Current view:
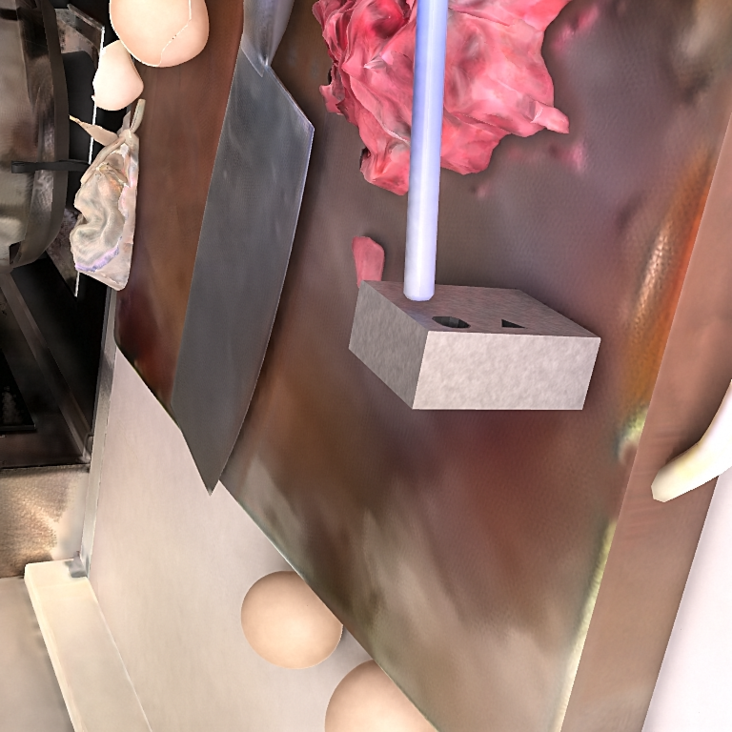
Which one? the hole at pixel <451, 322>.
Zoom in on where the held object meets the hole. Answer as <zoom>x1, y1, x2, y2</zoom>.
<zoom>300, 170, 500, 370</zoom>
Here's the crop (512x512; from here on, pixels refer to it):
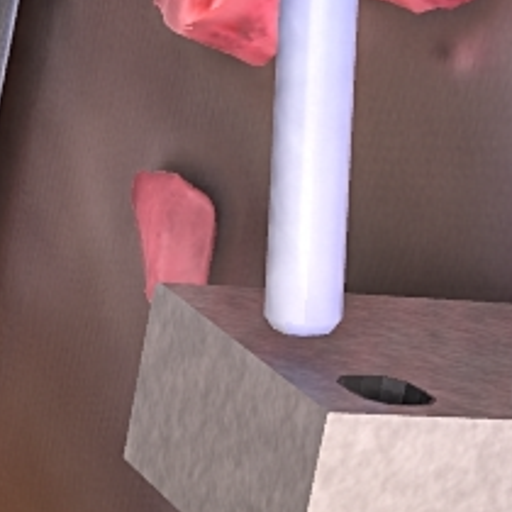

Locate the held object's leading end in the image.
[302, 330]

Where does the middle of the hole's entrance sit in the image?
[386, 390]

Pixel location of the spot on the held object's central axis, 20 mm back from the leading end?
[312, 124]

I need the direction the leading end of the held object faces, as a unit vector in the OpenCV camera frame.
[-0.03, 0.97, 0.26]

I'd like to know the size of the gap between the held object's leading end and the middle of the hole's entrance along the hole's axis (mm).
3.0 mm

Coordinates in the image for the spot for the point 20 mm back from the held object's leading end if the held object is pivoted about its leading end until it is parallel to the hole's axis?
[342, 130]

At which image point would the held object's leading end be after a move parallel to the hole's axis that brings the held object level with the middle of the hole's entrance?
[296, 359]

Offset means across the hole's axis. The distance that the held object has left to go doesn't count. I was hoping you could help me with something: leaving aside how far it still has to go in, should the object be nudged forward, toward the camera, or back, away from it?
forward

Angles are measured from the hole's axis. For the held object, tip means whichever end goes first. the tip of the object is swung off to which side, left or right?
right

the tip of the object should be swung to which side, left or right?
left

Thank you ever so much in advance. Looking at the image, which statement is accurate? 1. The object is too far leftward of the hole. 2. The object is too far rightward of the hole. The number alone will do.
1

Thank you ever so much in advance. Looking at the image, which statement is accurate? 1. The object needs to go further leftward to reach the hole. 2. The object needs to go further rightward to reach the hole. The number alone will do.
2

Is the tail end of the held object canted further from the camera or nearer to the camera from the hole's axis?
further

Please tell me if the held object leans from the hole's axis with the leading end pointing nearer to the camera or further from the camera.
nearer
